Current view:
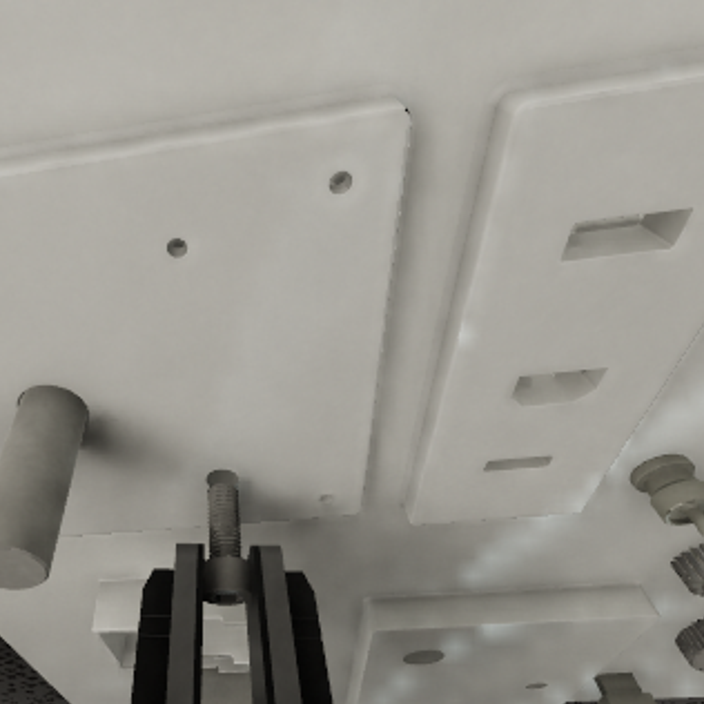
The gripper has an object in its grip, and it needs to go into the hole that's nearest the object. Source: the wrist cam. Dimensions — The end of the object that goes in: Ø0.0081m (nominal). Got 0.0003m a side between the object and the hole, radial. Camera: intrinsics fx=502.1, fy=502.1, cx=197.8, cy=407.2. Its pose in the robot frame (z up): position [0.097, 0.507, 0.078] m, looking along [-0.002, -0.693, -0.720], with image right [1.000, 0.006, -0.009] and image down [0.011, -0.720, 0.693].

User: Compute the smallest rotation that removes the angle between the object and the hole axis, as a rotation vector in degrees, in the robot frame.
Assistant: [-9, -1, 0]
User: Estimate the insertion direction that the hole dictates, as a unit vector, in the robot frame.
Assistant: [0.00, 0.00, -1.00]
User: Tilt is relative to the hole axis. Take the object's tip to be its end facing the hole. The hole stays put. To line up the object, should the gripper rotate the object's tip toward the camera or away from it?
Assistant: Rotate the tip 9° away from the camera.
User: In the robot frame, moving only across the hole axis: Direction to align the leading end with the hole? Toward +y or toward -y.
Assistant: -y
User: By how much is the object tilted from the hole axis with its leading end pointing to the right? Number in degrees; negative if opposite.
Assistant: 0
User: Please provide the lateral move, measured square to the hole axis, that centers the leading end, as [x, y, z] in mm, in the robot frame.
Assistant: [0.0, -1.9, 0.0]
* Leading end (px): (222, 490)
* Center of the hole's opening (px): (222, 479)
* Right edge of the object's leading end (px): (238, 490)
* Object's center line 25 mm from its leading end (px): (226, 584)
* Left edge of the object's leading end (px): (207, 490)
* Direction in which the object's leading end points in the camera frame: [0.00, -0.80, 0.60]
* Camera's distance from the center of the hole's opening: 14.2 cm
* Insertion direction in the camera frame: [0.01, -0.69, 0.72]
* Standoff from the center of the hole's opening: 5.1 mm
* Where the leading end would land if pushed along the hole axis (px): (222, 475)
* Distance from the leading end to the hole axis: 1.9 mm
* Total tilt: 9°
